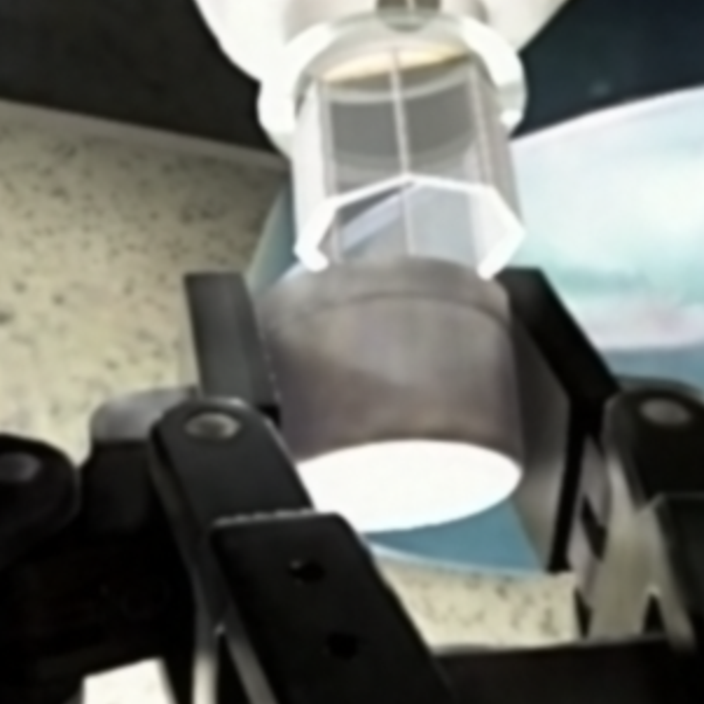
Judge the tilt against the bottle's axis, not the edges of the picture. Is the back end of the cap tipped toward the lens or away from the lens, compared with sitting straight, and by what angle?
Away from the lens, 6.8°
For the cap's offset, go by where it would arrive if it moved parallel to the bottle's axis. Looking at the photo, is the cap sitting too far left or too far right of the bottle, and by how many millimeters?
Too far left, 5.1 mm
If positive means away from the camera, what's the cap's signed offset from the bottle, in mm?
+5.4 mm
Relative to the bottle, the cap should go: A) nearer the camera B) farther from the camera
A
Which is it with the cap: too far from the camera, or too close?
Too far from the camera, 5.4 mm.
